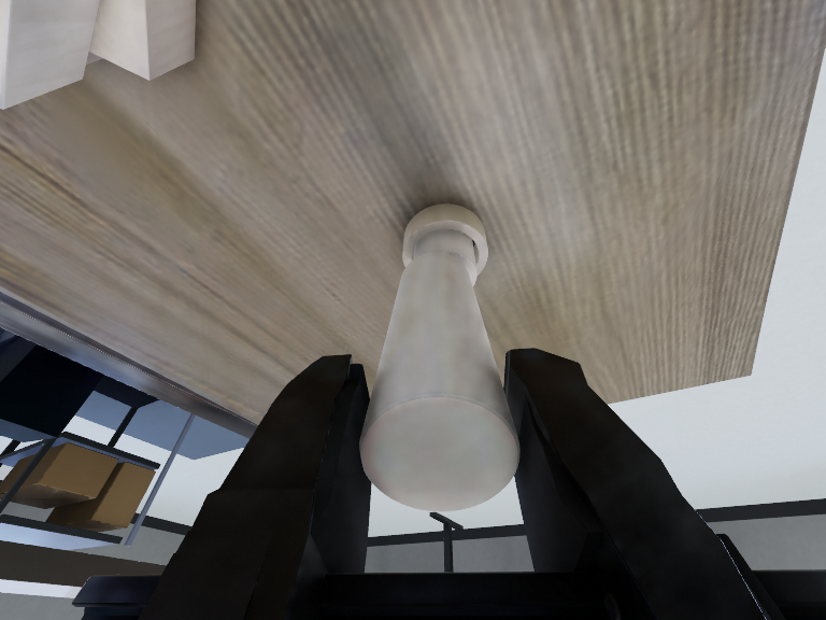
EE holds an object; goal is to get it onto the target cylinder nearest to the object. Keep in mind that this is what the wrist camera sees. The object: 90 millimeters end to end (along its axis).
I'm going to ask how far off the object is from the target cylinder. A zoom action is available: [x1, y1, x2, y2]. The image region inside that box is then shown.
[200, 110, 710, 620]
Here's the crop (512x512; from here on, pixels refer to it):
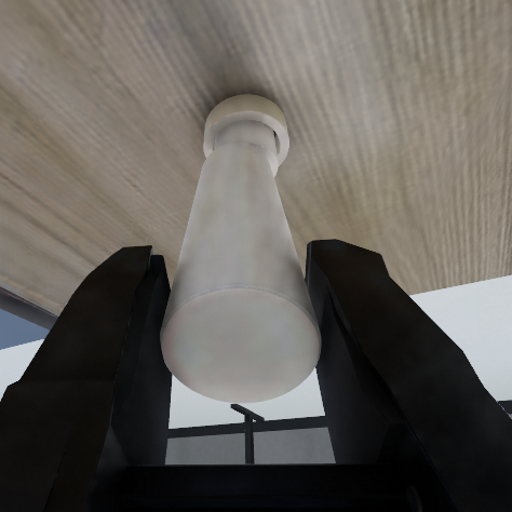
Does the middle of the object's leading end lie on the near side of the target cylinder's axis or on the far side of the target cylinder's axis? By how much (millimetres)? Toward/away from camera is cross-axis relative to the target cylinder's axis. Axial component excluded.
5 mm to the near side
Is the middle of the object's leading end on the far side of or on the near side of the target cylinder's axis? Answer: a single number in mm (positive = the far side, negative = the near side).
-5
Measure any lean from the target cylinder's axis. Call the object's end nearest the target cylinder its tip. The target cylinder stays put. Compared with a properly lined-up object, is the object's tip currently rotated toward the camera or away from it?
The tip is rotated 22° away from the camera.
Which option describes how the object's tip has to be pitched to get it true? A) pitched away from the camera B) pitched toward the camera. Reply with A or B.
B
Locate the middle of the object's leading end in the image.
(236, 177)
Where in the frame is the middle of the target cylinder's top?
(245, 169)
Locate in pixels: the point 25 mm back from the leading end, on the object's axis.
(236, 202)
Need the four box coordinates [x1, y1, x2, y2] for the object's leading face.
[201, 142, 271, 208]
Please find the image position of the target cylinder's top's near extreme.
(245, 143)
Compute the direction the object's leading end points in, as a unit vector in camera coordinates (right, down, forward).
[0.05, -0.42, 0.91]
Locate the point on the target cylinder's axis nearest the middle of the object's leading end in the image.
(246, 184)
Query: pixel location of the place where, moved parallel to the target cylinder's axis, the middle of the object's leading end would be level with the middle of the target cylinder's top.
(235, 161)
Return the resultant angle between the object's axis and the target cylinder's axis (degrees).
22
